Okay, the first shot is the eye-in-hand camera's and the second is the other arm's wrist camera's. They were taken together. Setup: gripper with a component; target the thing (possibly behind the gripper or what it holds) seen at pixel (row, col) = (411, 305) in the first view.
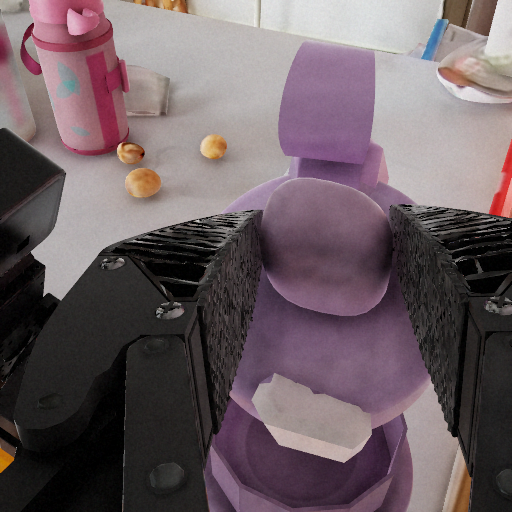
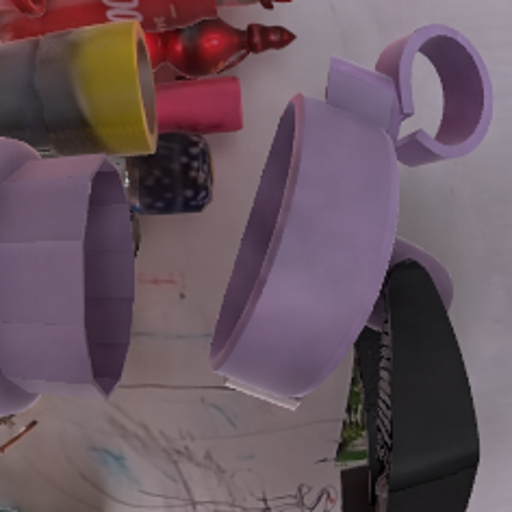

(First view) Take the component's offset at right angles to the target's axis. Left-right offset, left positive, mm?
-0.8 mm
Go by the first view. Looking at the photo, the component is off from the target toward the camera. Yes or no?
No
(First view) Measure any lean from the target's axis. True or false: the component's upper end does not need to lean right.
false
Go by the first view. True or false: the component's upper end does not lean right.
true
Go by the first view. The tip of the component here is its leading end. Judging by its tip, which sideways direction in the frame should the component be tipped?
Left
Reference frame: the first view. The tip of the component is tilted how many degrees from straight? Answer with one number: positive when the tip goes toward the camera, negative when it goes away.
-19°
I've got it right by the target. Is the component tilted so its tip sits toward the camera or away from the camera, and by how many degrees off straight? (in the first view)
Tip away from the camera, 19°
